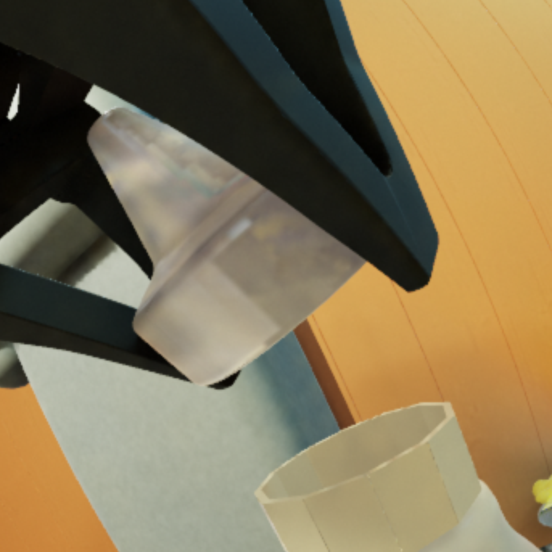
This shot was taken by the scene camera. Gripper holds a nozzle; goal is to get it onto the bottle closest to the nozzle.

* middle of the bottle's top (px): (352, 446)
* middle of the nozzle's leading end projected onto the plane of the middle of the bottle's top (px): (359, 444)
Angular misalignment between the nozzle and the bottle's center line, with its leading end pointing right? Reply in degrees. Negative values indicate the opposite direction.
15
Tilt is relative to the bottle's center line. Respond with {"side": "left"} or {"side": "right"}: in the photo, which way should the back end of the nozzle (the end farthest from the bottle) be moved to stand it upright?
{"side": "right"}
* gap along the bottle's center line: 28.2 mm
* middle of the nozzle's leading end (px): (290, 298)
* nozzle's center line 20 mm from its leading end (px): (211, 212)
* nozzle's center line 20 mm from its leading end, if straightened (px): (242, 201)
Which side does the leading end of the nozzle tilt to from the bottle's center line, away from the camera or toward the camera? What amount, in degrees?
away, 18°
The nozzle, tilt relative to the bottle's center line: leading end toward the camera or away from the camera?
away
